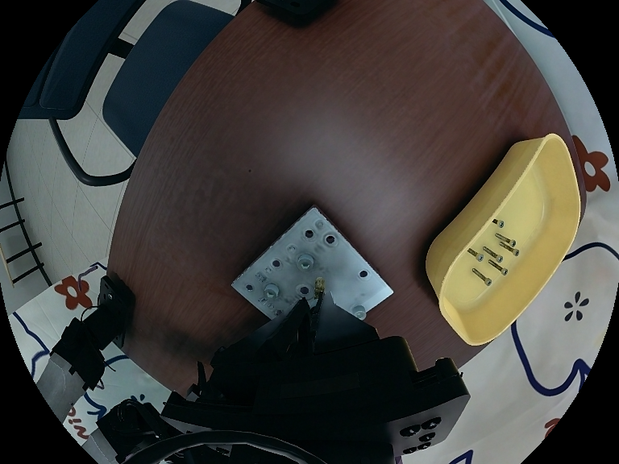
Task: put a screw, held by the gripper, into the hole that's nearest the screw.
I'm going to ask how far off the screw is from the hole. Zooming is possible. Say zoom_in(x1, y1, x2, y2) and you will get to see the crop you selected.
zoom_in(260, 220, 360, 320)
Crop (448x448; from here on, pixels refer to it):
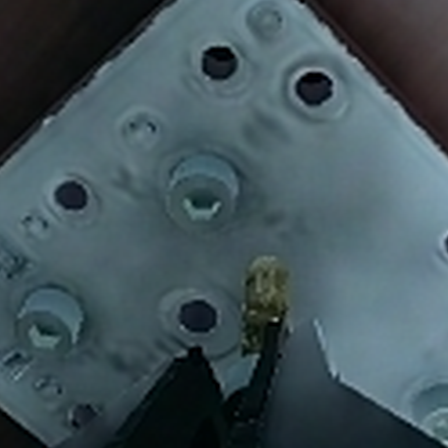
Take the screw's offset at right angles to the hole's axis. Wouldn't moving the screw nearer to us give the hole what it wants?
No
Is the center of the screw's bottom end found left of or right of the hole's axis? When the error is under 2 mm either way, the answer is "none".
Right
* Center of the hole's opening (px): (198, 318)
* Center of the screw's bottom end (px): (266, 271)
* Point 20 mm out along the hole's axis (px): (189, 376)
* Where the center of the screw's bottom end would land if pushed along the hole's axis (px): (267, 247)
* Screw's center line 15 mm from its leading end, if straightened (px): (264, 315)
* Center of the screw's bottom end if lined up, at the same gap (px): (194, 344)
